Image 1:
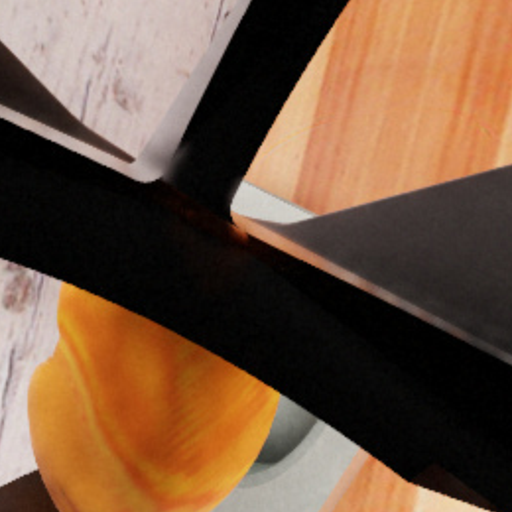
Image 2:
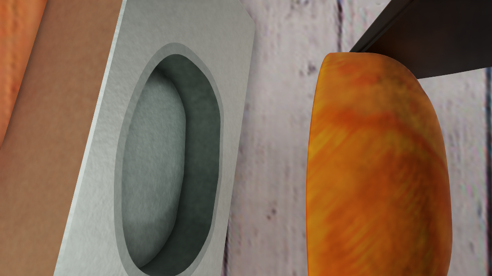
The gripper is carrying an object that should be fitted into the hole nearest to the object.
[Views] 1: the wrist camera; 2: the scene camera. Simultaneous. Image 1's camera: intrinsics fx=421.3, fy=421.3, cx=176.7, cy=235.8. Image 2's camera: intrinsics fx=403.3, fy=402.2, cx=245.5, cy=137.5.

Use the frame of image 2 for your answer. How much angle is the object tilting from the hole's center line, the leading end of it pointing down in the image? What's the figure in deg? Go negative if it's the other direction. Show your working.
Leading end at (332, 187)
20 mm back along its center line: (422, 189)
If it were straight, that would be at (422, 191)
The difference has a component of 2.3 px up in the image
At about 4.55 px/mm, that's 2.3 / 4.55 = 0.5 mm
Its back end leans asin(0.5 / 20) = 1° that way, so its leading end points down in the image
Answer: 1
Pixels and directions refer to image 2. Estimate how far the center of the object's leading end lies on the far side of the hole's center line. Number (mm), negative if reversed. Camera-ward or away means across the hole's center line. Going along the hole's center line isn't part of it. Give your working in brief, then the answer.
Image 2: leading end at (332, 187), hole at (180, 164)
Image 1: leading end at (171, 366), hole at (247, 360)
Let g be the gap along the axis, d the offset away from image 2's camera, and s the offset downward in image 2
s ≈ 4.6 mm
In image 2 it looks 36.5 mm out along the axis: 0.83 g + 0.56 d - 0.01 s = 36.5
In image 1 it looks -0.1 mm across the axis (down is positive): -0.48 d - 0.88 s = -0.1
Solving: g = 49.6 mm, d = -8.2 mm
Answer: -8.2
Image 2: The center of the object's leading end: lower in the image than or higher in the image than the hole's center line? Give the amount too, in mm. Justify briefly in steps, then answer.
Leading end at (332, 187), hole at (180, 164)
Gap along the axis ≈ 49.5 mm
Pushed straight in, it lands at (163, 178)
Its miss has a component of 15.2 px down in the image
Scale that way ≈ 3.32 px/mm
Offset = 15.2 / 3.32 = 4.6 mm
Answer: 4.6 mm lower
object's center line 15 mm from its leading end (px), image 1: (119, 373)
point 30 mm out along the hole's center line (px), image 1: (190, 365)
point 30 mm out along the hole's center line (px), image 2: (269, 167)
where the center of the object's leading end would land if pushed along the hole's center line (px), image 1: (275, 357)
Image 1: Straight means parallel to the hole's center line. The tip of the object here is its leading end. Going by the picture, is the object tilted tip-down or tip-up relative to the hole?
tip-up
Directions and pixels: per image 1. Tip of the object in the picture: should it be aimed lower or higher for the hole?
lower
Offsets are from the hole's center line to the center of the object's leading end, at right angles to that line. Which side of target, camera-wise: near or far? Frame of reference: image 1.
Near.
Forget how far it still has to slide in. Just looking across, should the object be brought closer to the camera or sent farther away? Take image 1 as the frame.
farther away
